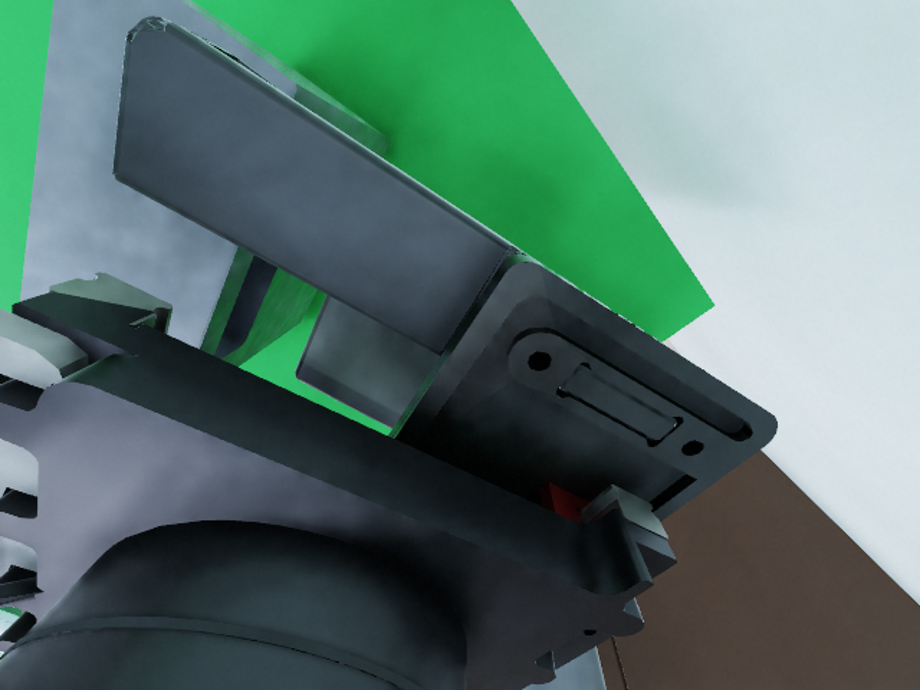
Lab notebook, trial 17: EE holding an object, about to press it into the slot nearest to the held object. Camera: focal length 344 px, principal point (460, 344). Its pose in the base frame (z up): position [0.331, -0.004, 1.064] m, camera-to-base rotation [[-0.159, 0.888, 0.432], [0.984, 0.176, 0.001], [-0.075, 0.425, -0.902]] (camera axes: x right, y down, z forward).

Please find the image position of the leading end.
(329, 299)
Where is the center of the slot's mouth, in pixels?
(263, 269)
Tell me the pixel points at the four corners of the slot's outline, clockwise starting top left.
(293, 157), (323, 162), (244, 344), (209, 366)
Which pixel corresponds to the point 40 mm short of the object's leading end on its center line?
(414, 348)
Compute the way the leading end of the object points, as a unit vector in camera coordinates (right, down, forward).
[-0.85, -0.50, -0.14]
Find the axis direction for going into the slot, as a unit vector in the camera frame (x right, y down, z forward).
[-0.83, -0.53, -0.18]
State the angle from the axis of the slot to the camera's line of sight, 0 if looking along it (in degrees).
70 deg
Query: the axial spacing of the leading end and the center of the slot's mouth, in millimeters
20.5 mm
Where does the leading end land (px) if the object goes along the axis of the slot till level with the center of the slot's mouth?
(282, 271)
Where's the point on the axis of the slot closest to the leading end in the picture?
(316, 301)
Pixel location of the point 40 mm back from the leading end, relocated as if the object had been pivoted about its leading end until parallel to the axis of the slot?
(412, 350)
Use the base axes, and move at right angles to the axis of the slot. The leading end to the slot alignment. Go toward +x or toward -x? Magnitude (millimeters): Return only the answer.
-x, 4.8 mm
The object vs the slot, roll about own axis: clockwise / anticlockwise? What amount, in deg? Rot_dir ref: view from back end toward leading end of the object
Anticlockwise, 5 deg
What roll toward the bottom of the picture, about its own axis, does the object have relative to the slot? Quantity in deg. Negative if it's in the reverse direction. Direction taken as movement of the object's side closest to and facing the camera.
5
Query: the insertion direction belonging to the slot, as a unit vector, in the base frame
[-0.41, -0.91, 0.00]
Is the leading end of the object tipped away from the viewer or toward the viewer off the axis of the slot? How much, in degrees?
Away, 2 deg
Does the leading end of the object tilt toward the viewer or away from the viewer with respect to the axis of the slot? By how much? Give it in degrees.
Away, 2 deg
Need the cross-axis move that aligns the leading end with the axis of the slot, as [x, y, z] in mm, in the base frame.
[-4.8, 2.2, 15.9]
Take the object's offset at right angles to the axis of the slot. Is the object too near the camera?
No
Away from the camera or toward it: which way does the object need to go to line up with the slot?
toward
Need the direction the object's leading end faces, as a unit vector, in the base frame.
[-0.37, -0.93, -0.02]
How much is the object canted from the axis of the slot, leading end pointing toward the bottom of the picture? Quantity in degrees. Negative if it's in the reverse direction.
2
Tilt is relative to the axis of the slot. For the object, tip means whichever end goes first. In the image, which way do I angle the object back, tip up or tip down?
Tip up
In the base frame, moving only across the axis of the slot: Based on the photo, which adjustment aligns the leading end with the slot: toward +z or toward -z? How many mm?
+z, 15.9 mm
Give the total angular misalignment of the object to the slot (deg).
3 deg
